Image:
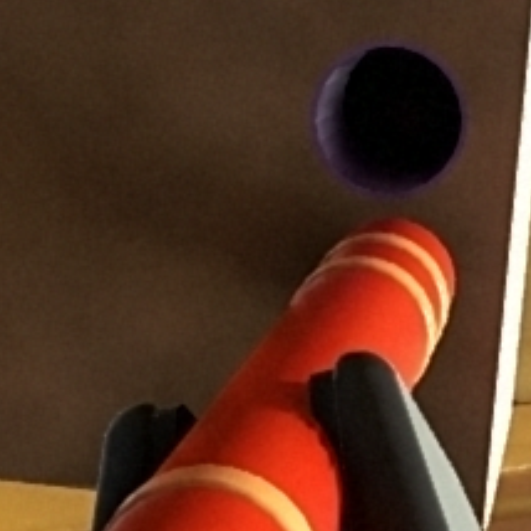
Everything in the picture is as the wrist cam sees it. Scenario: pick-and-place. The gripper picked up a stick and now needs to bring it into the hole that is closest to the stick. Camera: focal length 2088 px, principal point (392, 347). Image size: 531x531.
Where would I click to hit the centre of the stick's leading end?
(394, 275)

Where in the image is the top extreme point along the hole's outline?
(388, 46)

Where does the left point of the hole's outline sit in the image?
(316, 119)

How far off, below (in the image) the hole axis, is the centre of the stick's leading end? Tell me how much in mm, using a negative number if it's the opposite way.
+9

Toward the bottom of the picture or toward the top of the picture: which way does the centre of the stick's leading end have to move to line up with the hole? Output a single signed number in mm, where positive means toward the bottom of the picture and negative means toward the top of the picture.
-9

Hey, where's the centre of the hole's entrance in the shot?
(388, 120)

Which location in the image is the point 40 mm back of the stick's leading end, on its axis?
(270, 476)

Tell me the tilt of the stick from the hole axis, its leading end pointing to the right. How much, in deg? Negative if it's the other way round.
+1

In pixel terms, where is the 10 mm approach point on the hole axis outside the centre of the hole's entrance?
(369, 134)

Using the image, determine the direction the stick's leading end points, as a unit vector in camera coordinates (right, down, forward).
[0.12, -0.23, 0.97]

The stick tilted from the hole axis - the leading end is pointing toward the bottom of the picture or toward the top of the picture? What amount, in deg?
Up, 3°

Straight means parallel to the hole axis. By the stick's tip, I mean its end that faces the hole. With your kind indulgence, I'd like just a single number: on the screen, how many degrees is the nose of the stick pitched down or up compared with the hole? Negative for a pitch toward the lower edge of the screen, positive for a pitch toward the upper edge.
+3°

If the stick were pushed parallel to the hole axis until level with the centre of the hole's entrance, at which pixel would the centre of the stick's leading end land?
(398, 270)

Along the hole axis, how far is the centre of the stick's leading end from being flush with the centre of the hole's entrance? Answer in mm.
Unclear when looking along the axis: probably 0 to 12 mm. A side view would settle it.
